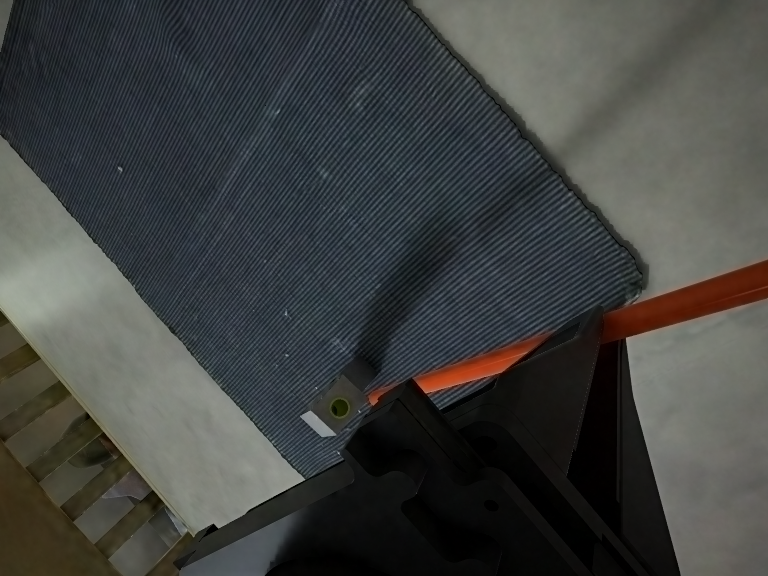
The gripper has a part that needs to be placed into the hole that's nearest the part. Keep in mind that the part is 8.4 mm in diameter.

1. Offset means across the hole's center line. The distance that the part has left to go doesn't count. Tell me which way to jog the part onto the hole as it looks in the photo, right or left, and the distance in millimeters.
Left, 17.9 millimeters
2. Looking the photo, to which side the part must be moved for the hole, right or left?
Left
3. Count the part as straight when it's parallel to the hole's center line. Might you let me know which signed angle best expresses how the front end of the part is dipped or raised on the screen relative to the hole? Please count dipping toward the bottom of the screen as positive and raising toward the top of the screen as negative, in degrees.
+4°
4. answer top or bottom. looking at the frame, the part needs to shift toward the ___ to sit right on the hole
bottom
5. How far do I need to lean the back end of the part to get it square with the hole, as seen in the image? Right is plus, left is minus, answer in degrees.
-13°
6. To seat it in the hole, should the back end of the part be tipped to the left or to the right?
left
